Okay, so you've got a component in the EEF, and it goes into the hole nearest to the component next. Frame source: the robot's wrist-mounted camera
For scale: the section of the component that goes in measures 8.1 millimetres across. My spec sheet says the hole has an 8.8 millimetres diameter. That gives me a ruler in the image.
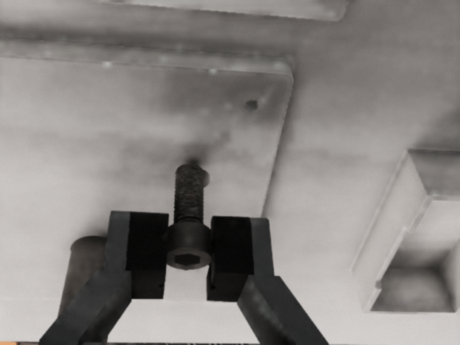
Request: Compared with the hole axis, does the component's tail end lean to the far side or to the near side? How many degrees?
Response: far side, 10°
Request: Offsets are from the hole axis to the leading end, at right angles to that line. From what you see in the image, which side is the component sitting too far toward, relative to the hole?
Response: The left
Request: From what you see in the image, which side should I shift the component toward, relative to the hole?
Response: The right
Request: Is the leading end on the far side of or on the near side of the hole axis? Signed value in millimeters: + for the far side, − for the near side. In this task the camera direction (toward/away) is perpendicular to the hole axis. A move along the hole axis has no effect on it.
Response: -7.0
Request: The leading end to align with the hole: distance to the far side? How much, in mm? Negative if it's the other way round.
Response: 7.0
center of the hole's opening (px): (196, 179)
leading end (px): (189, 171)
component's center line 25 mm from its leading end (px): (188, 248)
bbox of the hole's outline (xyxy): [181, 168, 210, 189]
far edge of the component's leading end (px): (189, 179)
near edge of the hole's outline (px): (196, 168)
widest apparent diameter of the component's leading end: 28 px
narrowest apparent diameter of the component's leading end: 16 px
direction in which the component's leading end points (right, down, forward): [-0.03, -0.81, 0.58]
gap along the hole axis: 3.7 mm
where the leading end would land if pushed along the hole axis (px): (189, 162)
